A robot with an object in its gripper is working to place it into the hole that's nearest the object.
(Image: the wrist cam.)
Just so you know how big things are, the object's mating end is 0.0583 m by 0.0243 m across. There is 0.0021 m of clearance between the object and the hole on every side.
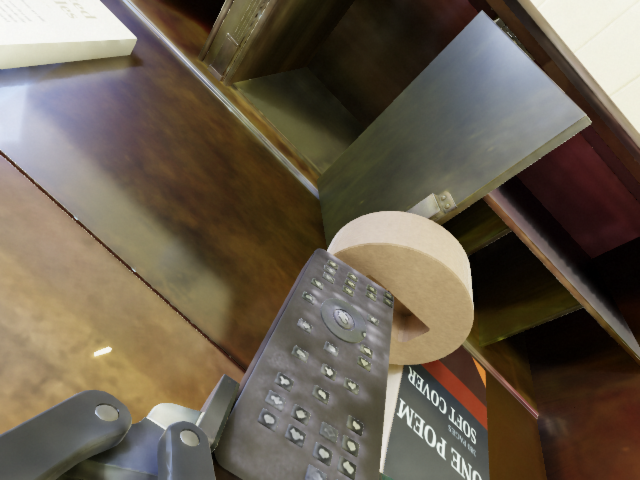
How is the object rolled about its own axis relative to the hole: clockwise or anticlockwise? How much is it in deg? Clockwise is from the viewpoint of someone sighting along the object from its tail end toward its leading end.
11 degrees anticlockwise
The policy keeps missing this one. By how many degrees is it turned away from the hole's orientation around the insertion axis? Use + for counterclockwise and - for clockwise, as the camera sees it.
11°
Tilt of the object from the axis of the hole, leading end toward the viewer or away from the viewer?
away
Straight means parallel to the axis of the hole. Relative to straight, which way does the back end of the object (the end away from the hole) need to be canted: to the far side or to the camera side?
Far side
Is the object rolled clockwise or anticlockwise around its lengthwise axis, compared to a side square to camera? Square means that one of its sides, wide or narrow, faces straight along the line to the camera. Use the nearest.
clockwise
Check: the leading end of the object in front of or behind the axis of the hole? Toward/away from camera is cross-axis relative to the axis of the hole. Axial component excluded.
in front
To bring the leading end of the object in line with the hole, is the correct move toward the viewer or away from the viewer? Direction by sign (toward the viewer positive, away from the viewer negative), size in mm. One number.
-31.9
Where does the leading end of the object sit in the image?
(347, 281)
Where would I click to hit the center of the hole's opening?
(386, 310)
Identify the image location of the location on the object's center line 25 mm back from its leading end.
(340, 305)
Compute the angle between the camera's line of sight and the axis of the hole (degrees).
44
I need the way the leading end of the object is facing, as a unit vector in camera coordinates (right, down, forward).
[0.23, -0.44, 0.87]
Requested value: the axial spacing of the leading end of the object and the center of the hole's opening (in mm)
18.1
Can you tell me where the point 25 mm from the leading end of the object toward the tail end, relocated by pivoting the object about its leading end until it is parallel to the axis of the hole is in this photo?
(337, 308)
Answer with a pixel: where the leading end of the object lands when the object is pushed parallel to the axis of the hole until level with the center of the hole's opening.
(353, 265)
